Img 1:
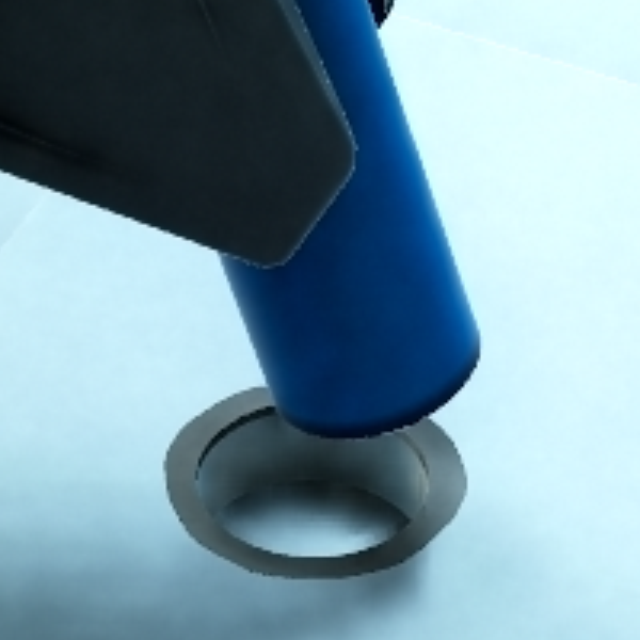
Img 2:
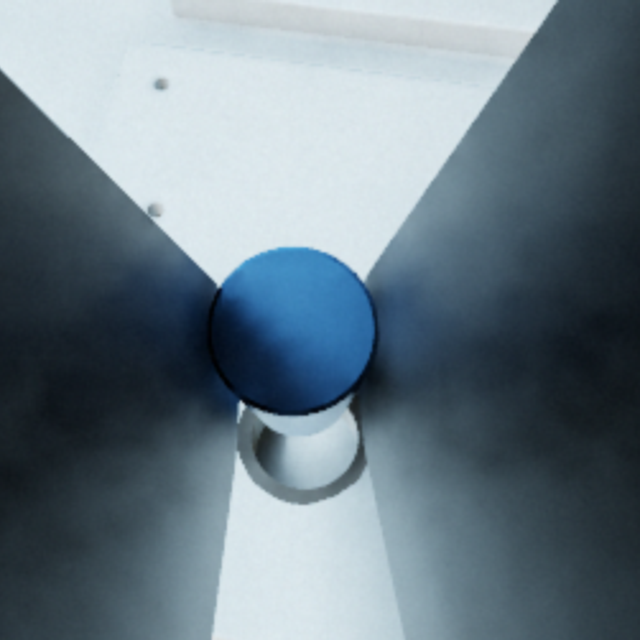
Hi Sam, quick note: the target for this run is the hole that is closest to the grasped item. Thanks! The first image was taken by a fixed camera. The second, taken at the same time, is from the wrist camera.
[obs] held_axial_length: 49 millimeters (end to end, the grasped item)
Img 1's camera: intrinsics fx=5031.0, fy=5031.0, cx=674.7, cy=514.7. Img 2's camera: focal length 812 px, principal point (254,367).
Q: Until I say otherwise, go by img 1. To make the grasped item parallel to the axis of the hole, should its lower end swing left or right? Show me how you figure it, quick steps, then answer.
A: Lower end at (378,370)
10 mm back along its center line: (340,265)
If it were straight, that would be at (381,264)
The difference has a component of 40.7 px left
At about 14.13 px/mm, that's 40.7 / 14.13 = 2.9 mm
Its top leans asin(2.9 / 10) = 17° that way, so its lower end points right
=> Left
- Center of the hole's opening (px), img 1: (312,477)
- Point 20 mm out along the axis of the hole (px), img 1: (316,269)
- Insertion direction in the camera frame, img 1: [-0.06, 0.74, 0.68]
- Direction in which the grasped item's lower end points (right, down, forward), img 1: [0.23, 0.73, 0.65]
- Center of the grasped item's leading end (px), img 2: (299,384)
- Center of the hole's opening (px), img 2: (304,436)
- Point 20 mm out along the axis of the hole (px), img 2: (299,389)
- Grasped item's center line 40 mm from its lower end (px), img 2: (294,344)
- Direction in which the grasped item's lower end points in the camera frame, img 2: [0.07, 0.12, 0.99]
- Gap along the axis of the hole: 10.9 mm
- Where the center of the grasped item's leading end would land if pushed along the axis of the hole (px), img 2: (302,410)
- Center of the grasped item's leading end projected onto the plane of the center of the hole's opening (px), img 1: (374,482)
